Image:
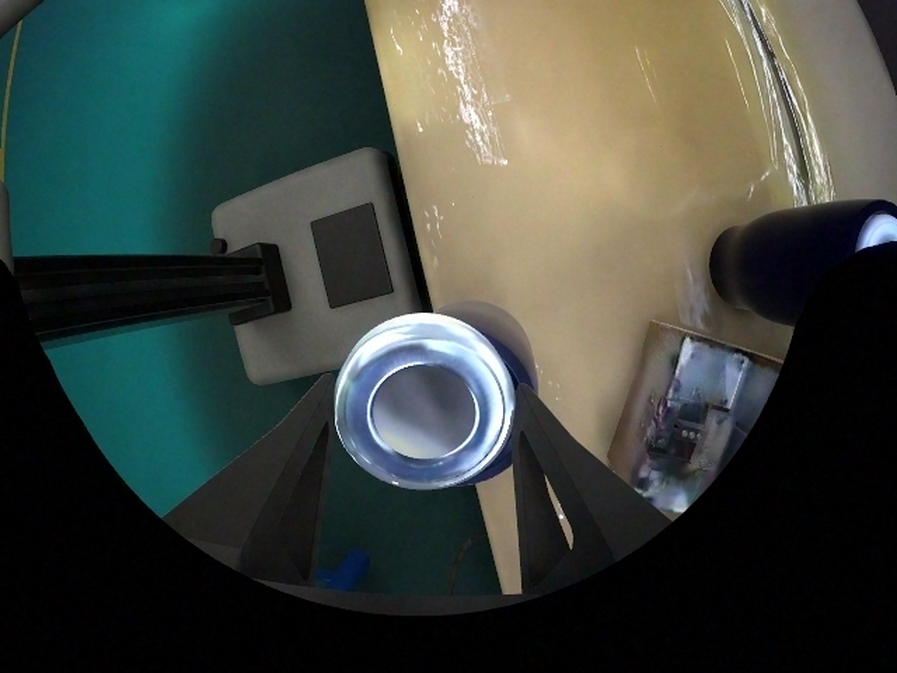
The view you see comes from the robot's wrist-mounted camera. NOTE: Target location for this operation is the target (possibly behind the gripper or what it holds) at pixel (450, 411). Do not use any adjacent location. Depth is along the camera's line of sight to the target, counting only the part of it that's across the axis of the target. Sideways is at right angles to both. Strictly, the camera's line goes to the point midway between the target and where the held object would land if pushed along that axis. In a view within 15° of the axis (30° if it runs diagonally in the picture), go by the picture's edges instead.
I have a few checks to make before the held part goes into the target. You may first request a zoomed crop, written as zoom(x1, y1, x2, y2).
zoom(240, 170, 640, 570)
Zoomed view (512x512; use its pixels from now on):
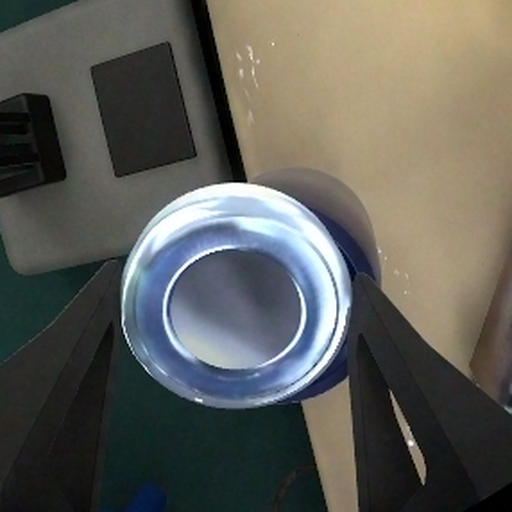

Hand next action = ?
Swing the held part's back end 12.6 degrees left, pivoting on its leading end. Move the held part 11 mm right and 10 mm farther from the camera. Then slide it straight in.

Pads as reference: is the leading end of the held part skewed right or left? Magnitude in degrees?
0.1 degrees right
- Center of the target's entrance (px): (269, 308)
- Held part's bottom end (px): (235, 290)
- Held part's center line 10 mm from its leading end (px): (235, 305)
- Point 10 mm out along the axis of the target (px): (265, 318)
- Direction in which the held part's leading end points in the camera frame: [-0.06, -0.25, 0.97]
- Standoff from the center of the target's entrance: 29 mm
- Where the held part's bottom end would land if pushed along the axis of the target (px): (252, 265)
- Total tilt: 12.6 degrees
